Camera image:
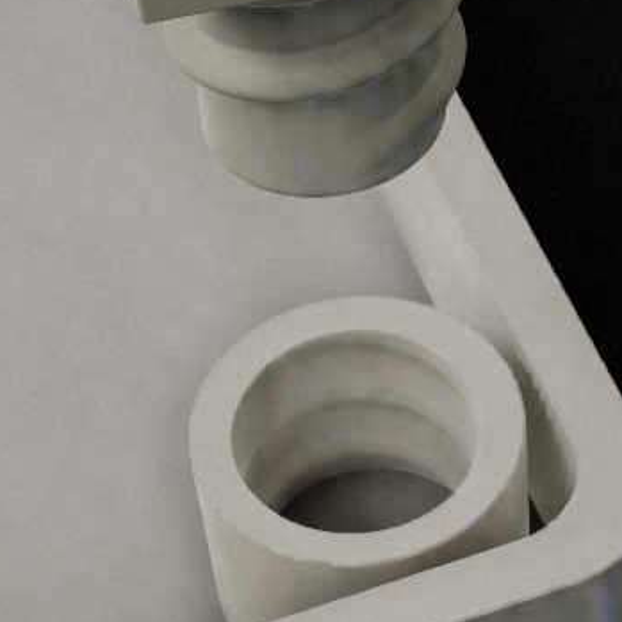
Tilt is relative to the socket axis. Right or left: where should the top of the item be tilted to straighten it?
left
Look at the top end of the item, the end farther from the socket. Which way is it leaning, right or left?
Right
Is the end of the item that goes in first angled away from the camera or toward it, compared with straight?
toward
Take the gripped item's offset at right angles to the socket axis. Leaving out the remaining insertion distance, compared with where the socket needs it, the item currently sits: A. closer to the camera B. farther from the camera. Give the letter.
A
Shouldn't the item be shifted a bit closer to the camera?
No
